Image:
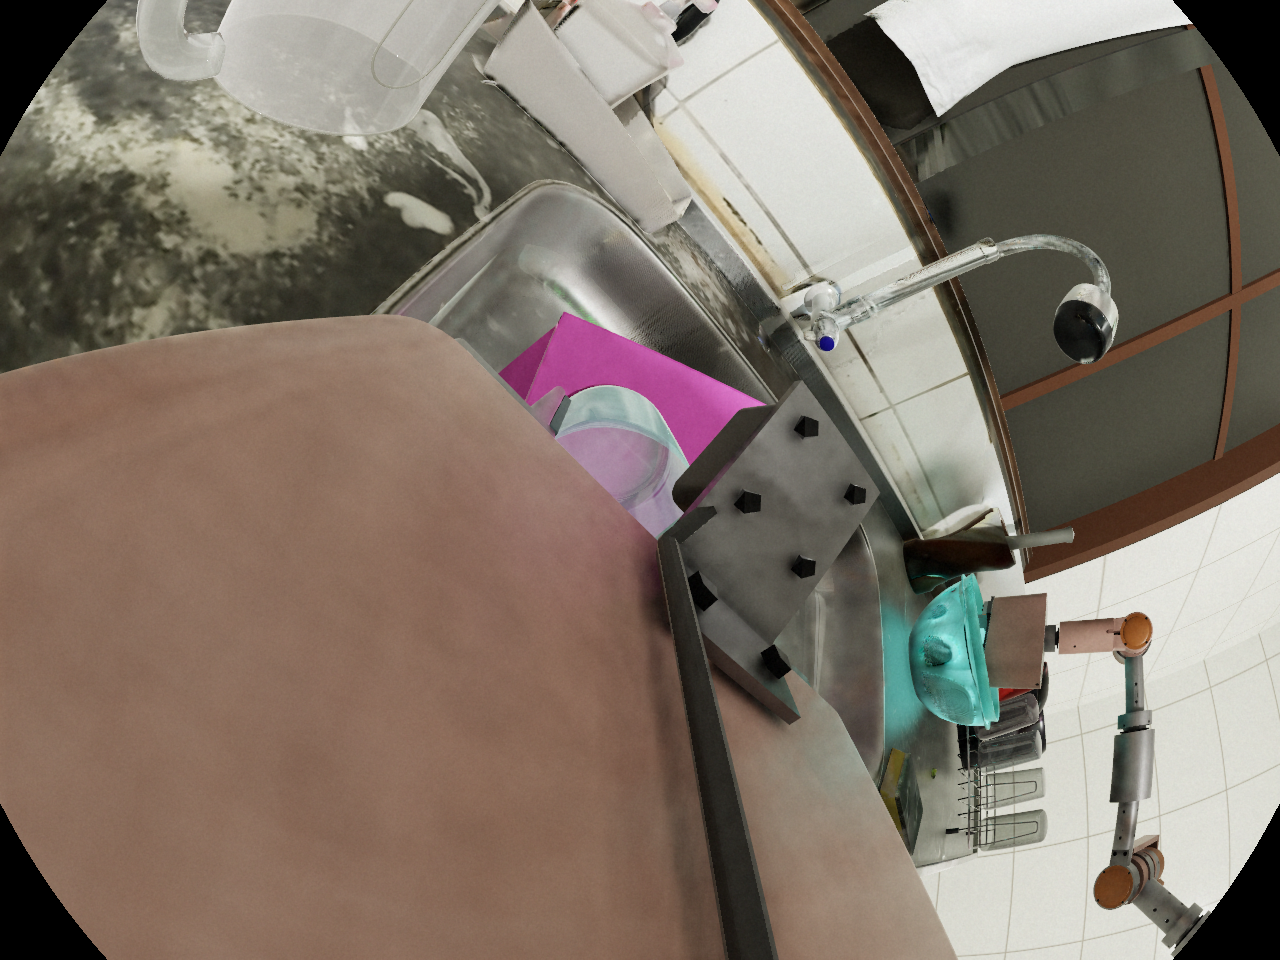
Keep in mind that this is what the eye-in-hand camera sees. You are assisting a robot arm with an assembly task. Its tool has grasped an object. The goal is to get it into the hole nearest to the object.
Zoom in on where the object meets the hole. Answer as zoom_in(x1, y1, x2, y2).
zoom_in(470, 270, 770, 570)
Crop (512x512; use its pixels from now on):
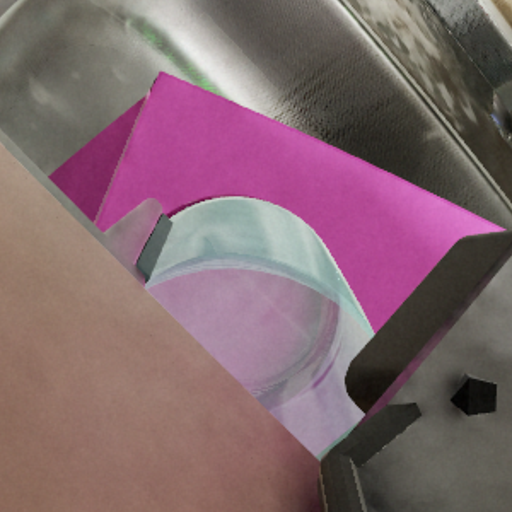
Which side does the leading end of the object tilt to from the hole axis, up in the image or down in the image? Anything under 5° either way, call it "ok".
Up
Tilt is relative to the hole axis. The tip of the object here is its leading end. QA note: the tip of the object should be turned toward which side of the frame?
Left
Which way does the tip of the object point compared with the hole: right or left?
Right
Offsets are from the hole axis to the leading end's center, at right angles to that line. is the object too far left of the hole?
yes
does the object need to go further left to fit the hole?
no
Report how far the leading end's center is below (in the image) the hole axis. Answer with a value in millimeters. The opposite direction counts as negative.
-3.1
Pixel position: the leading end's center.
(235, 296)
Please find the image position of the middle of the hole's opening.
(231, 307)
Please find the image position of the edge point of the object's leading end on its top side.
(234, 196)
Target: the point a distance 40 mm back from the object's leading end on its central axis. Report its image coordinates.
(233, 358)
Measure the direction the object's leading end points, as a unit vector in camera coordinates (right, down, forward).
[-0.05, -0.38, 0.93]
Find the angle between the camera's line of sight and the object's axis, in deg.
18°
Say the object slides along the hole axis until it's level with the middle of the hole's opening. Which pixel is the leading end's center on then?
(227, 295)
